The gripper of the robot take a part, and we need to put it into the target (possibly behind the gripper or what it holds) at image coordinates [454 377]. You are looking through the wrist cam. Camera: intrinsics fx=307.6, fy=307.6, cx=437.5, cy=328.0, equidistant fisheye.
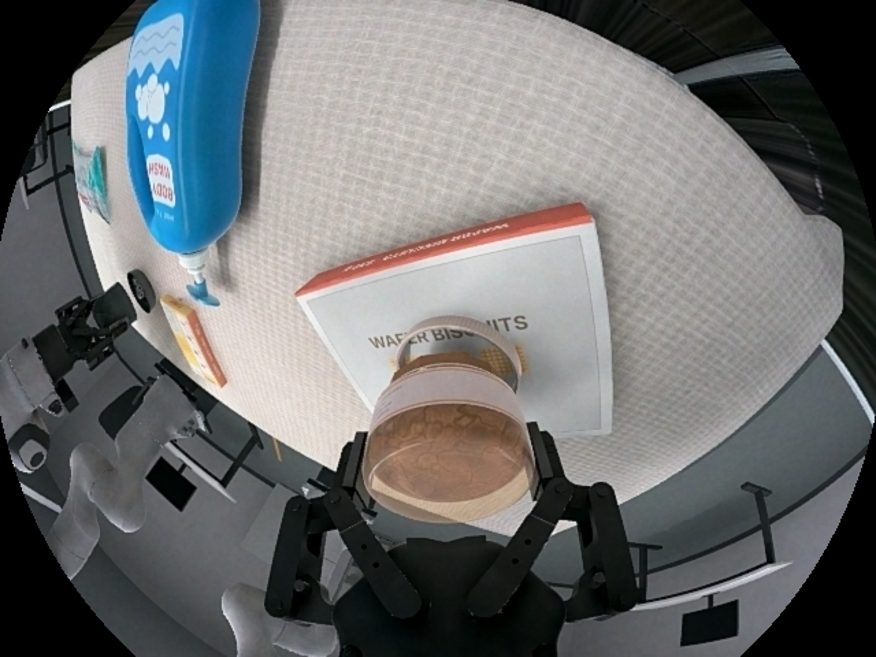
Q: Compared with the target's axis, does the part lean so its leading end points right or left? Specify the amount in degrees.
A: Left, 13.3°
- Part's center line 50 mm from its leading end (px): (448, 470)
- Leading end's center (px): (446, 403)
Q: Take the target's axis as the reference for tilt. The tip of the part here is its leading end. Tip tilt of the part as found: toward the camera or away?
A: As found, the tip is tilted 11.2° away from the camera.
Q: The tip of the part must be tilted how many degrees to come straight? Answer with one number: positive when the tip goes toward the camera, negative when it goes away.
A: +11.2°
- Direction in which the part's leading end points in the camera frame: [0.01, -0.48, 0.88]
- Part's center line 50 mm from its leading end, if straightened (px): (422, 474)
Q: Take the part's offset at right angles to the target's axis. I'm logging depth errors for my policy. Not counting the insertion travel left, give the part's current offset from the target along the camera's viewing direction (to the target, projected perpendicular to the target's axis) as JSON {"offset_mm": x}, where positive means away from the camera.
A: {"offset_mm": 4}
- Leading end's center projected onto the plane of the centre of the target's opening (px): (454, 381)
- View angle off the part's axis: 42.9°
